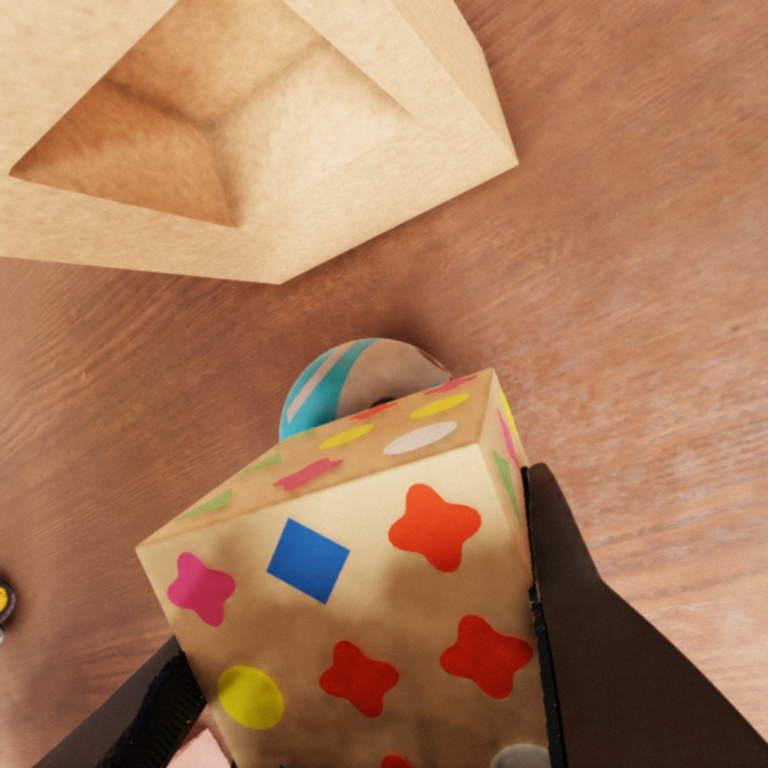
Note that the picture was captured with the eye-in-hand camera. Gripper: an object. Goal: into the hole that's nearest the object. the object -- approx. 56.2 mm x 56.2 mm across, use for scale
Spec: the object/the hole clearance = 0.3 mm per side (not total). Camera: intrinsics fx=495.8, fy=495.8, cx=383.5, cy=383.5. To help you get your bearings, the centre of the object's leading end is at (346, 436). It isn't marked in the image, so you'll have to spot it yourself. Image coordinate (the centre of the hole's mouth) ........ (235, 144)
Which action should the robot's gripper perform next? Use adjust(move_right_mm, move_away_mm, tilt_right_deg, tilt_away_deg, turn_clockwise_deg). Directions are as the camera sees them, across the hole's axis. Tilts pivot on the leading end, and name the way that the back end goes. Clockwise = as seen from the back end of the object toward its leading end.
adjust(-4.2, 2.7, -5, -7, -11)
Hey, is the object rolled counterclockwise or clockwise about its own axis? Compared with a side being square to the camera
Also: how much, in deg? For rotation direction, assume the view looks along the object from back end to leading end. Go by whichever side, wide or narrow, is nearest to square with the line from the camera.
24° counterclockwise
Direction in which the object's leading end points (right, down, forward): [-0.36, -0.93, -0.10]
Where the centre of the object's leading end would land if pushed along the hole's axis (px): (253, 132)
